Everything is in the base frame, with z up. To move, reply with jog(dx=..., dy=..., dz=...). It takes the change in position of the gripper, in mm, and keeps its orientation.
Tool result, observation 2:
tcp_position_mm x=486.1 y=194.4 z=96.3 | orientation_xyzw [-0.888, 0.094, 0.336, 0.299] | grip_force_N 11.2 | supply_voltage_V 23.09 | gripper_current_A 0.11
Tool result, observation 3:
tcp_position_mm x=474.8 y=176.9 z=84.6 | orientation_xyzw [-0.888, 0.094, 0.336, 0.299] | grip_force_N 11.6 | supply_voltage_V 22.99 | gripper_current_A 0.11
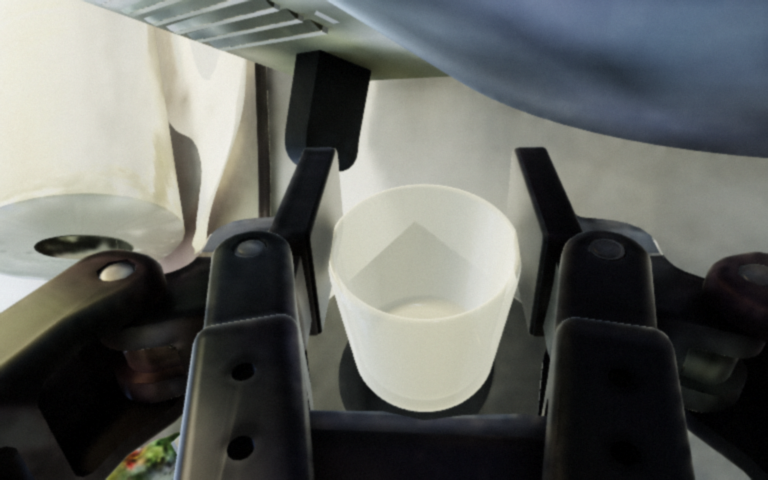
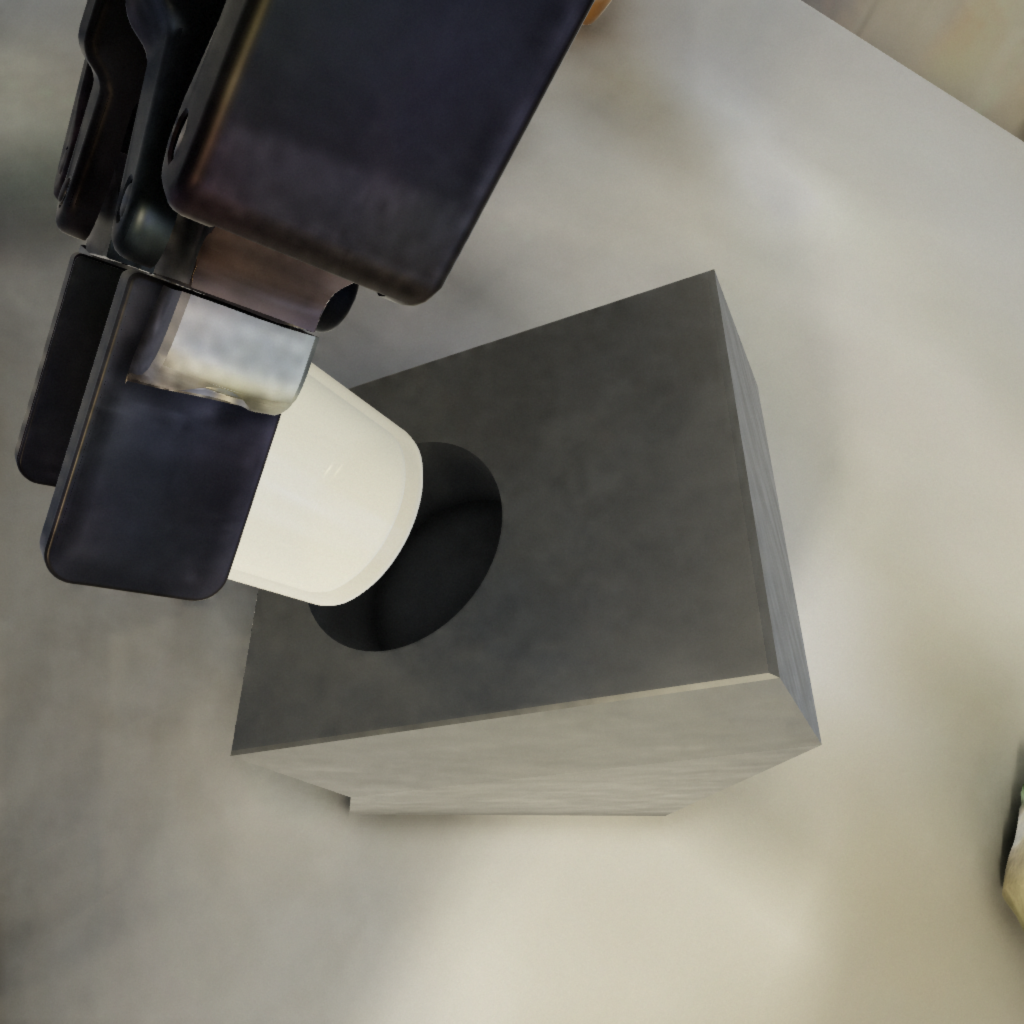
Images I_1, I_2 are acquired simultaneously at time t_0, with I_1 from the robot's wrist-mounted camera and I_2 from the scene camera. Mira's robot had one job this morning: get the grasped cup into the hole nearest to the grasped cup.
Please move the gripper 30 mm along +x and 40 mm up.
jog(dx=30.0, dy=0.0, dz=40.0)
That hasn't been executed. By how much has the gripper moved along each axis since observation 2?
x=-11.3 y=-17.5 z=-11.7
